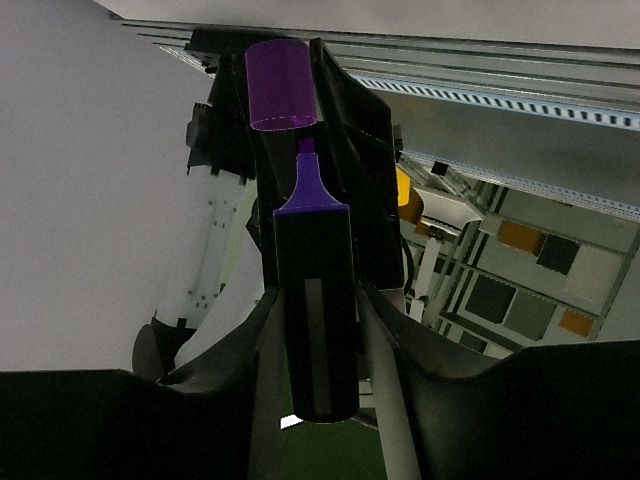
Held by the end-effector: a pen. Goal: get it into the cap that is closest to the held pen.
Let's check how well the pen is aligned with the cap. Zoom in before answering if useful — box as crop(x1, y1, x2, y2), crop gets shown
crop(190, 30, 390, 230)
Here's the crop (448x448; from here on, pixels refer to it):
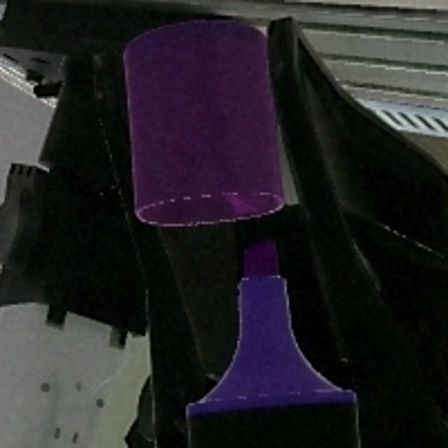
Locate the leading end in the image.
(259, 240)
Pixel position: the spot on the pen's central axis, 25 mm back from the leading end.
(271, 393)
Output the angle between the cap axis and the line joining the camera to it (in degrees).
73°
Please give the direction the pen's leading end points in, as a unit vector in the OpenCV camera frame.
[-0.07, -1.00, 0.01]
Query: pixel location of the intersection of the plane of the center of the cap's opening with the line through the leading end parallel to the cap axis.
(253, 173)
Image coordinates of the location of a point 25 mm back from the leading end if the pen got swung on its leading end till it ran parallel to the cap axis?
(273, 393)
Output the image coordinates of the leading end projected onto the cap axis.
(215, 269)
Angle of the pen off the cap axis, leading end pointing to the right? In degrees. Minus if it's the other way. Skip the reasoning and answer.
1
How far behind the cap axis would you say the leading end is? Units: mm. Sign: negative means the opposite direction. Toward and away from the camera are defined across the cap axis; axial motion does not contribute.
-17
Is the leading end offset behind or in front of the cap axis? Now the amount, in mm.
in front, 17 mm
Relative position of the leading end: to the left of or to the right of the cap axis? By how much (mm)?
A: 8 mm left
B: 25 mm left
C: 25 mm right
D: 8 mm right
D
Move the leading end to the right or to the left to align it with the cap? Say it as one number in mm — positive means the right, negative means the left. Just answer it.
-8
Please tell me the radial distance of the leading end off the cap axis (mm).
19 mm
